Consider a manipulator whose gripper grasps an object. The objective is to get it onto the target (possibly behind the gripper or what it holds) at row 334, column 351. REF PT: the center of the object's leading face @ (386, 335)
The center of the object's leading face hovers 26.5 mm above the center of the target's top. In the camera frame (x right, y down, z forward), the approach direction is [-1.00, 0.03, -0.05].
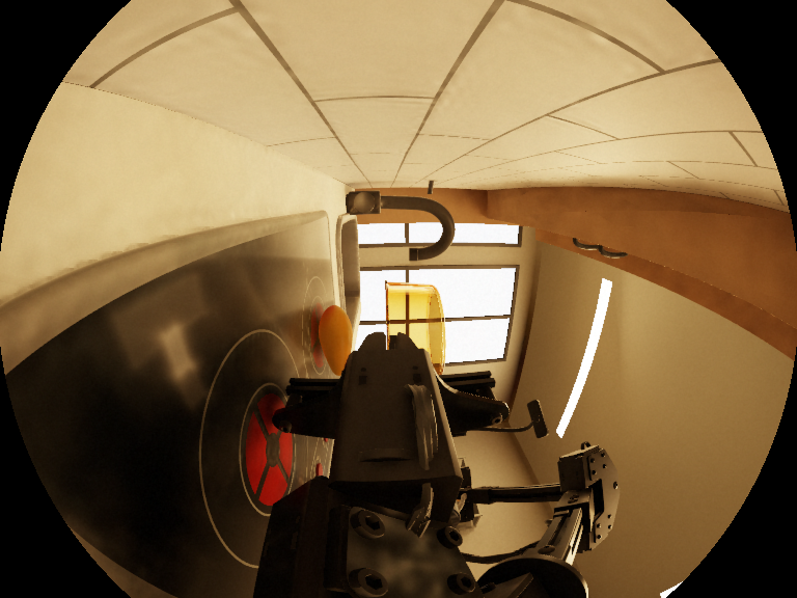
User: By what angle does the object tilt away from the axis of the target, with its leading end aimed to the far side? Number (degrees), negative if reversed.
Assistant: 0

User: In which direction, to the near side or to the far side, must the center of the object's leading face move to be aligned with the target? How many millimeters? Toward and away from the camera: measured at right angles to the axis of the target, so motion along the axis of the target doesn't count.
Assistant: Can't tell exactly from this view: somewhere between 17.0 mm to the near side and 9.0 mm to the far side. A closer look or another angle would help.
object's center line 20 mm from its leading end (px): (412, 334)
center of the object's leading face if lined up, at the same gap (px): (386, 333)
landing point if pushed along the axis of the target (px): (352, 336)
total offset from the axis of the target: 2.5 mm
